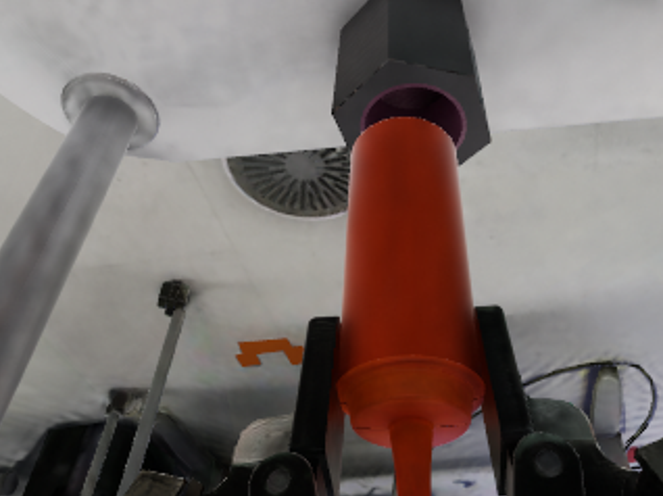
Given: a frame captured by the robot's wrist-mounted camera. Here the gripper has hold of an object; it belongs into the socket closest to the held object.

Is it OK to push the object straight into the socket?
No. Move the object 3.7 mm to the right and 9.9 mm away from the viewer. Then guide it straight in.
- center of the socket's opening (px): (413, 128)
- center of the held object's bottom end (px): (403, 157)
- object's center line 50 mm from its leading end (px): (407, 277)
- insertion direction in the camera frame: [-0.01, -0.71, 0.71]
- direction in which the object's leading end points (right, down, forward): [-0.01, -0.71, 0.70]
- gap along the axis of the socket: 28.3 mm
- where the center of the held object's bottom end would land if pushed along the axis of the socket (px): (402, 107)
